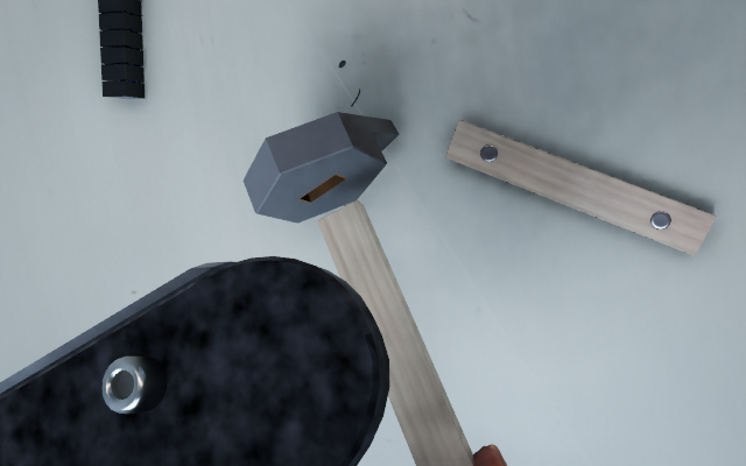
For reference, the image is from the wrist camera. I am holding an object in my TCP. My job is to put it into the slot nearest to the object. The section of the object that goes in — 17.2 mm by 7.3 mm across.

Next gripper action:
Twist the object 11° counterclockwise, as seen from its back end. Shift the object 3 mm left and 7 mm farther from the camera. Then slide it straight in.

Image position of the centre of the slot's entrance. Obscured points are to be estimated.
(322, 188)

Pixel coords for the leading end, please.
(340, 212)

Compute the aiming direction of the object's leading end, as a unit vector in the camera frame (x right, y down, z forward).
[-0.38, -0.87, 0.32]

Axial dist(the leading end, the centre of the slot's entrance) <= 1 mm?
No

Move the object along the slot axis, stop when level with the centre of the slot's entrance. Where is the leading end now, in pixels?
(325, 179)

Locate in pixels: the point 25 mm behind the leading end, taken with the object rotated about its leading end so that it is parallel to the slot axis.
(366, 272)
